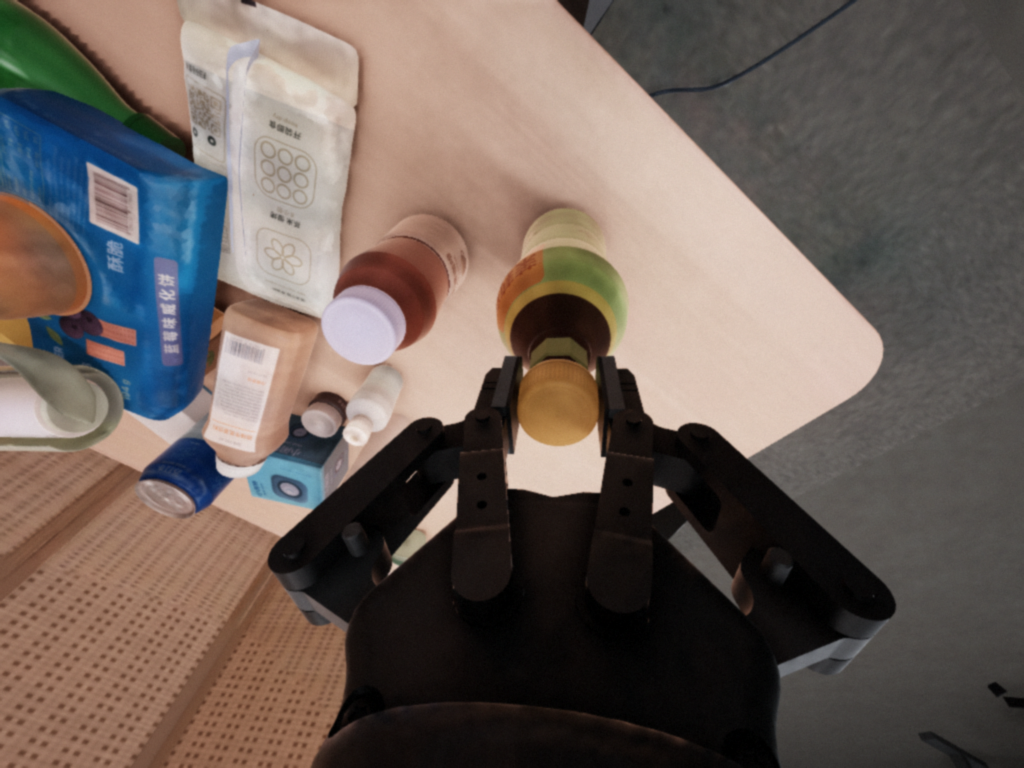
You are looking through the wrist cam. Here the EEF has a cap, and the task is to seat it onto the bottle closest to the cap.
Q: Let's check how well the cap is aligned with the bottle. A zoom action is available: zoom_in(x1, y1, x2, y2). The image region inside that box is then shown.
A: zoom_in(490, 310, 630, 450)
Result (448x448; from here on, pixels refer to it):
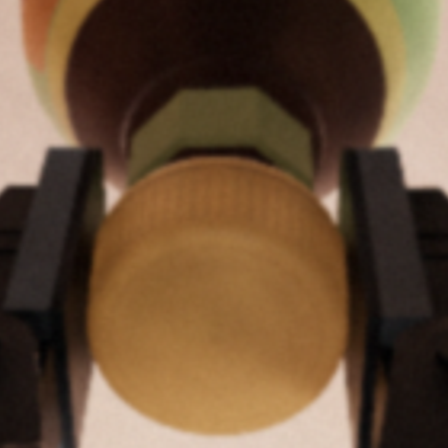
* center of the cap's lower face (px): [218, 265]
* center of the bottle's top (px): [219, 215]
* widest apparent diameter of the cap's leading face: 252 px
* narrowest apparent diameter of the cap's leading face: 214 px
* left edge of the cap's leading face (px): [93, 261]
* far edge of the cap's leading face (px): [215, 367]
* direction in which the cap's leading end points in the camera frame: [0.12, -0.50, 0.86]
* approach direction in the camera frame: [0.11, -0.57, 0.81]
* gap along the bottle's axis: 10.7 mm
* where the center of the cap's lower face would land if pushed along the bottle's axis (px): [219, 218]
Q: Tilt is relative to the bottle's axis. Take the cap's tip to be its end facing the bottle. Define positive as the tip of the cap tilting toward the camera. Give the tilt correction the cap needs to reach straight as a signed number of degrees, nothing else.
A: 5
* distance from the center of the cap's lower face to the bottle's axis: 0.3 mm
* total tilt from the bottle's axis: 5°
